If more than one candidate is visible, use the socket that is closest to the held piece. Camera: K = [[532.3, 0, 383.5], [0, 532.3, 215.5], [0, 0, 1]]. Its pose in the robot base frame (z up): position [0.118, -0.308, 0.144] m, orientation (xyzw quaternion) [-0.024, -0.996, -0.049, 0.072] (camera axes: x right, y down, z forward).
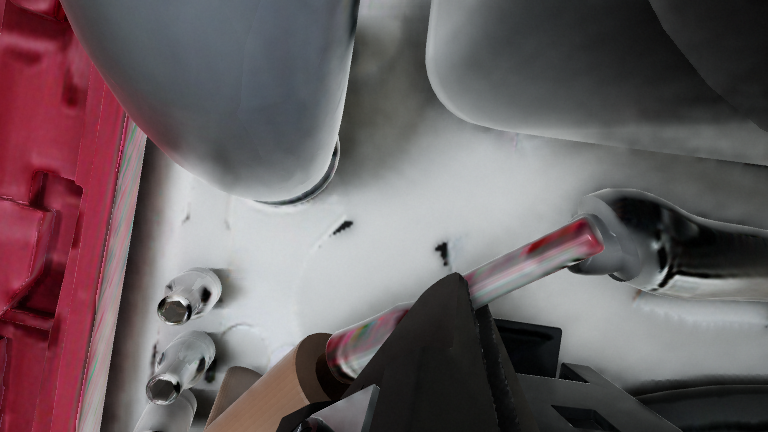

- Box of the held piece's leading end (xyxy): [321, 335, 358, 386]
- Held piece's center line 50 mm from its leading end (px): [599, 237]
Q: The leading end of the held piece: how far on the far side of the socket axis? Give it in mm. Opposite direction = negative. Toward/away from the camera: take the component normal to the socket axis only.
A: +0.6
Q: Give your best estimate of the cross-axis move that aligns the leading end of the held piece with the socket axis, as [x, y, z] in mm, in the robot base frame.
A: [-1.1, 1.9, 1.3]
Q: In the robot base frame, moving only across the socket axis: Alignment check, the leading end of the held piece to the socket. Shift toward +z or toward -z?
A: +z
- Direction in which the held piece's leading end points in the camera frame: [-0.76, 0.46, 0.45]
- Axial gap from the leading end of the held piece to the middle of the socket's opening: 2.3 mm
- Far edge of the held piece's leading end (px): [353, 349]
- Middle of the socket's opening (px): [339, 378]
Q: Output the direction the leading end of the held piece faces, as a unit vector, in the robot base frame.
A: [0.72, 0.48, -0.51]
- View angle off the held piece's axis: 52°
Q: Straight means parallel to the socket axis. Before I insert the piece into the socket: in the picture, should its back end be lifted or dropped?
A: Lifted
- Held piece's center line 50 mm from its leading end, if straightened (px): [554, 177]
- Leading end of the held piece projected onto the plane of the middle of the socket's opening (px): [332, 366]
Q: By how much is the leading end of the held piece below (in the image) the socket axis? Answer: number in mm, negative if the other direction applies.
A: -2.5
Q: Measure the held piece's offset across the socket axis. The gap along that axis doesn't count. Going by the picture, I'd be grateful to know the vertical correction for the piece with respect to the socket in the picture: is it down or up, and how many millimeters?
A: Down, 2.5 mm
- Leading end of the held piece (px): [340, 359]
